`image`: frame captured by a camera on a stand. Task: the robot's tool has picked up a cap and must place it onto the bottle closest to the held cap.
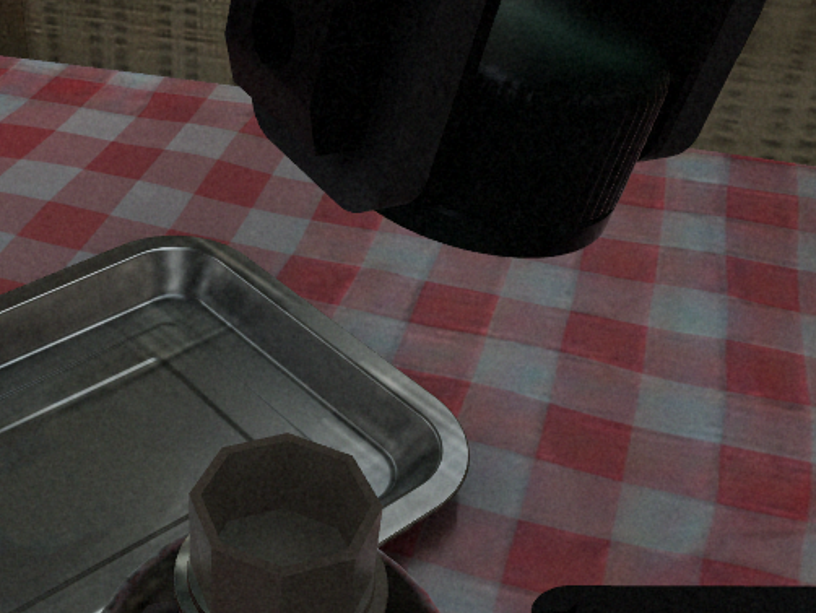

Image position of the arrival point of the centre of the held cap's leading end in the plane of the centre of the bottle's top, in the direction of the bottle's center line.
(417, 481)

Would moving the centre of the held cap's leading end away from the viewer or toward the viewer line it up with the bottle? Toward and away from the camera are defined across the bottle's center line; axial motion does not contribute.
Toward

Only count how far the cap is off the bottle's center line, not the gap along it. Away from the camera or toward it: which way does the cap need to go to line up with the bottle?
toward

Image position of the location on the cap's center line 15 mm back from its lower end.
(512, 46)

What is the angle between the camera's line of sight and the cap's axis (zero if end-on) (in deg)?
63.3 degrees

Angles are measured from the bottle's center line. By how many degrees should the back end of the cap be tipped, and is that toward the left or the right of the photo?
9.8°, toward the left.

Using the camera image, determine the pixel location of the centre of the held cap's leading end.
(465, 177)

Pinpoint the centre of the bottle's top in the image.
(284, 499)

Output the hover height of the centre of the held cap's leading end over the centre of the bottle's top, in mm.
46 mm

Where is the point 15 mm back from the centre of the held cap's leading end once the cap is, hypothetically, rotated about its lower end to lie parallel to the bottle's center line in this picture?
(486, 44)

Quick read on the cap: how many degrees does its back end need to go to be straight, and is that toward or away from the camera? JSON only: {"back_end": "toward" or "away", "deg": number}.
{"back_end": "toward", "deg": 2.4}

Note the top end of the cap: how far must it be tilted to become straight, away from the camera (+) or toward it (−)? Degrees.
-2.4°
